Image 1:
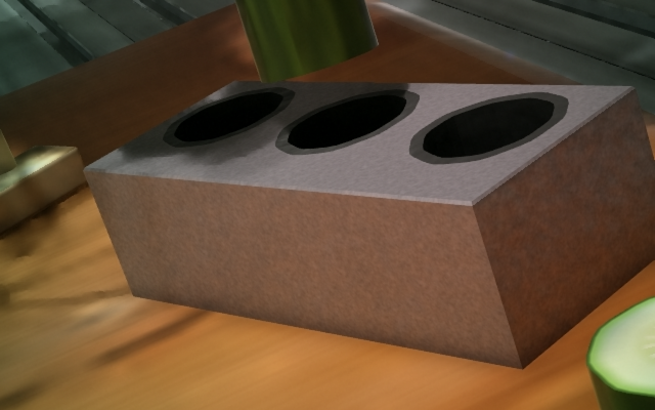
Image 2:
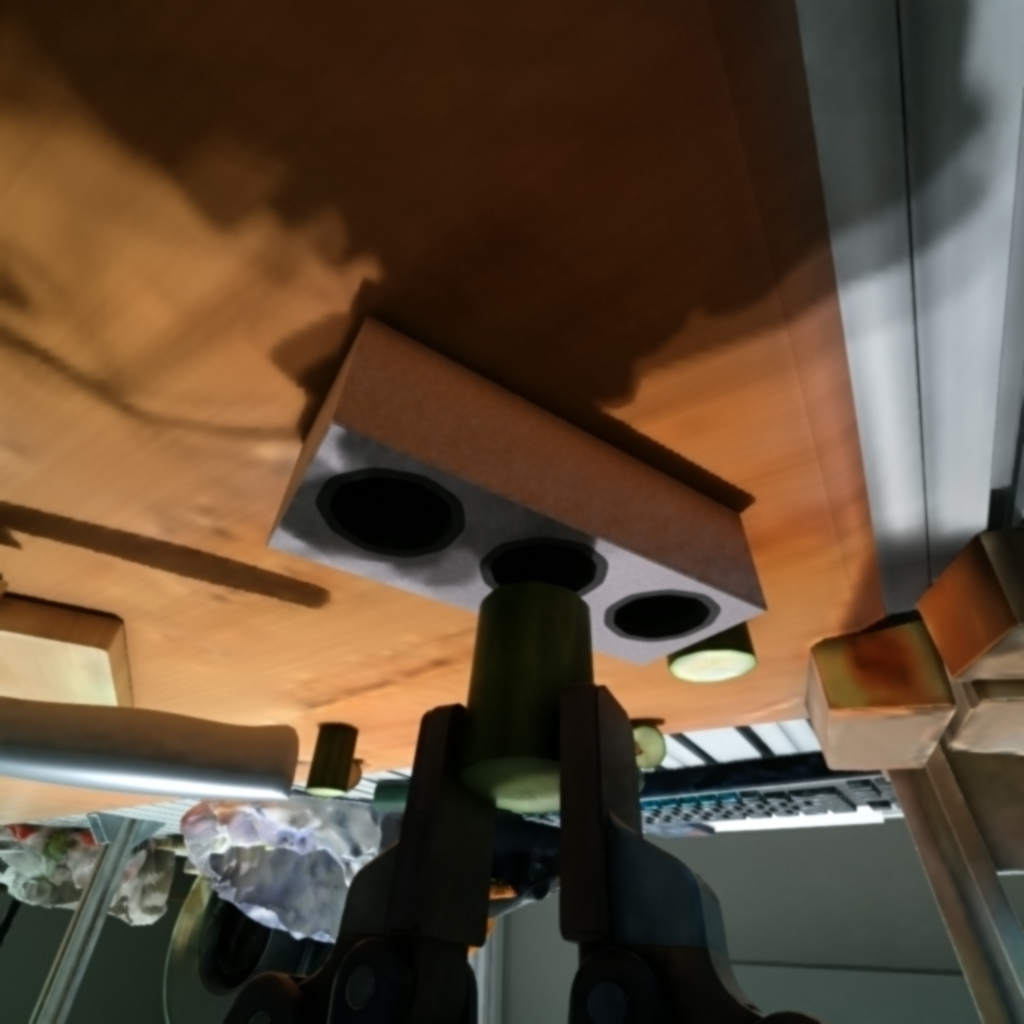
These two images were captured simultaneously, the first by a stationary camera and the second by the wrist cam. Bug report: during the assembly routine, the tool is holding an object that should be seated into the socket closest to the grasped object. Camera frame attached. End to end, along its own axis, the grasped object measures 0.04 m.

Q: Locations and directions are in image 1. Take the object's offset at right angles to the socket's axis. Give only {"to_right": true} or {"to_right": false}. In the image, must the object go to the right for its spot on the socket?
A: {"to_right": true}
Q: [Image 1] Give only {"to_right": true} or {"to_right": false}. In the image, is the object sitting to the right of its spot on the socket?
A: {"to_right": false}
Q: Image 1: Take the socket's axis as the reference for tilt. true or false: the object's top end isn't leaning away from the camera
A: false
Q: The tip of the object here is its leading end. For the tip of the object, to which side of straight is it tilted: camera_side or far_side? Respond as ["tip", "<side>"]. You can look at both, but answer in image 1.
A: ["tip", "camera_side"]
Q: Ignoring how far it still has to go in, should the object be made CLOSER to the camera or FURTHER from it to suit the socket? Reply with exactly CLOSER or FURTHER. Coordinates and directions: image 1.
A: CLOSER
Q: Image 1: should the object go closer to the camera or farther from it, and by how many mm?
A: closer to the camera, 2.8 mm
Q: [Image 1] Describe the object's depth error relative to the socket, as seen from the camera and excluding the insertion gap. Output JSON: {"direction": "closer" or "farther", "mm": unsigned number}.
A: {"direction": "farther", "mm": 2.8}
